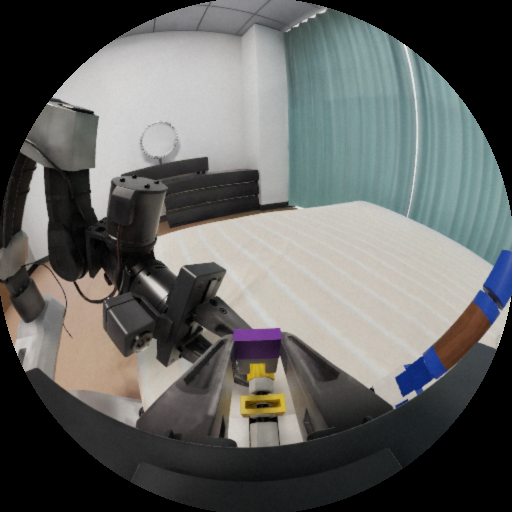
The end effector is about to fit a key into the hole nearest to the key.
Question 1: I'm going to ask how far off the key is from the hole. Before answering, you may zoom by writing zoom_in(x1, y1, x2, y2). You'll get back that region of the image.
zoom_in(210, 310, 340, 440)
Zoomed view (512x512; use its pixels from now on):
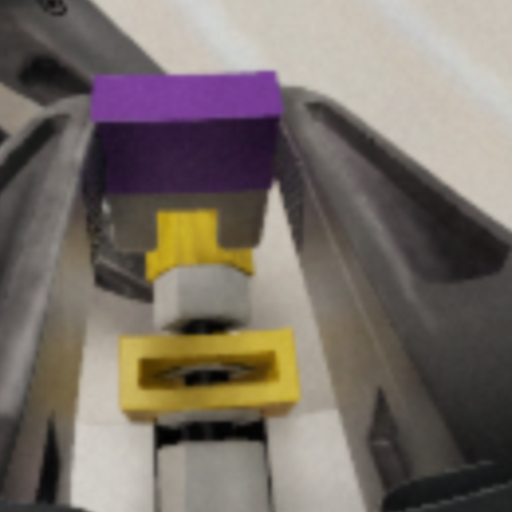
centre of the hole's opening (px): (208, 371)
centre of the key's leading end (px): (187, 248)
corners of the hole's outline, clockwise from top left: (139, 358), (276, 351), (279, 382), (139, 389)
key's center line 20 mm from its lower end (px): (187, 188)
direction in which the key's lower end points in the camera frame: [0.01, 0.91, 0.42]
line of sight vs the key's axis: 28 degrees
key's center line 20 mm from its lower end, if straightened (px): (186, 200)
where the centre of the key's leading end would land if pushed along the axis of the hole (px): (189, 284)
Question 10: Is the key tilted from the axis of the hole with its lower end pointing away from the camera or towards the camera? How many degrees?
towards, 6 degrees
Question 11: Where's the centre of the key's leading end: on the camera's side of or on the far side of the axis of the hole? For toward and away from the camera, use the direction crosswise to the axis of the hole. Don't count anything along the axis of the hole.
far side
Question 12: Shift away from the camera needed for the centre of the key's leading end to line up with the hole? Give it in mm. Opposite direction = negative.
-18.6
